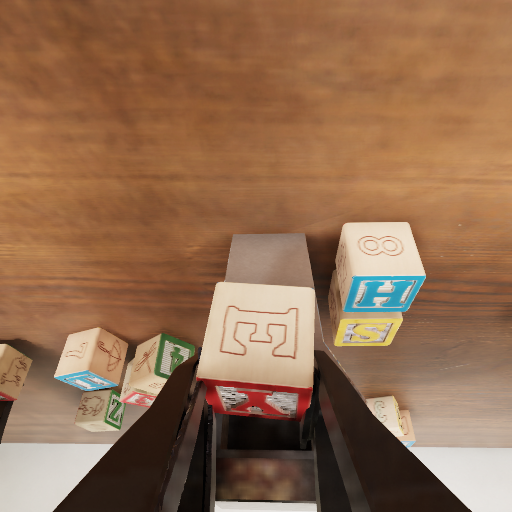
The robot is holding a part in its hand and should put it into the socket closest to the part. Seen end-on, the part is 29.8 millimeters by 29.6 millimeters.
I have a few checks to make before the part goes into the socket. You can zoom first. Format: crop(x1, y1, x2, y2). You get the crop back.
crop(200, 300, 400, 500)
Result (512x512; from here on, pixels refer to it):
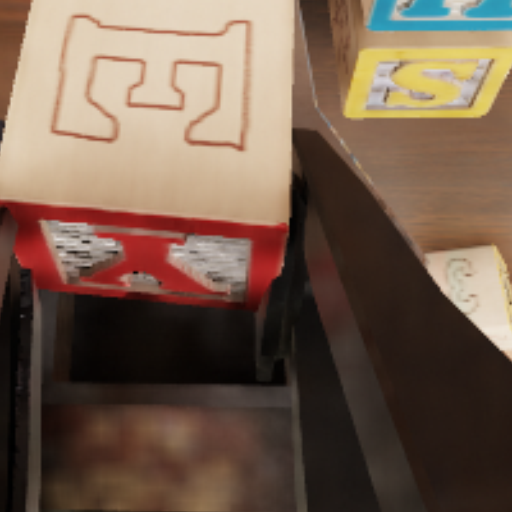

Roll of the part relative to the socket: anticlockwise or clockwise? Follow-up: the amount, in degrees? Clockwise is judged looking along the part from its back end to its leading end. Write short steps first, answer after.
Across its leading end, its midline runs from [51, 172] to [277, 192]
Matched to the socket, that would run from [50, 182] to [277, 182]
So it's rolled about 5° clockwise
Answer: clockwise, 5°

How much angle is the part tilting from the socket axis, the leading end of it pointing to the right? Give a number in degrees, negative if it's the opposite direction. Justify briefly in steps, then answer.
Leading end at [163, 182]
20 mm back along its center line: [155, 114]
If it were straight, that would be at [157, 115]
The difference has a component of 1.1 px to the left
At about 8.81 px/mm, that's 1.1 / 8.81 = 0.1 mm
Its back end leans asin(0.1 / 20) = 0° that way
Answer: 0

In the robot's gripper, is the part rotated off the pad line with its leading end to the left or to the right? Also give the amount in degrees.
right, 2°

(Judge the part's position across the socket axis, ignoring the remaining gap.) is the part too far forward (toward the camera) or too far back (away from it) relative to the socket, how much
too far back, 6.5 mm

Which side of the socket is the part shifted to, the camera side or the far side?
The far side, 6.5 mm.

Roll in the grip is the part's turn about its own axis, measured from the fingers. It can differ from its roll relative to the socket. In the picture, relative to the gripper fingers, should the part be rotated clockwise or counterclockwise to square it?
It should be rotated counterclockwise.

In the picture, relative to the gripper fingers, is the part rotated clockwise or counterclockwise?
It's rotated clockwise.

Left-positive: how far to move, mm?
-0.6 mm

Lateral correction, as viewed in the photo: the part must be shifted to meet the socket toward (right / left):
Right
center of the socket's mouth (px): [174, 257]
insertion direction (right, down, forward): [0.05, 0.62, 0.78]
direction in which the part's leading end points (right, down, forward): [0.06, 0.62, 0.78]
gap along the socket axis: 10.0 mm
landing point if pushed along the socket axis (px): [165, 209]
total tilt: 1°
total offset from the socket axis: 6.6 mm
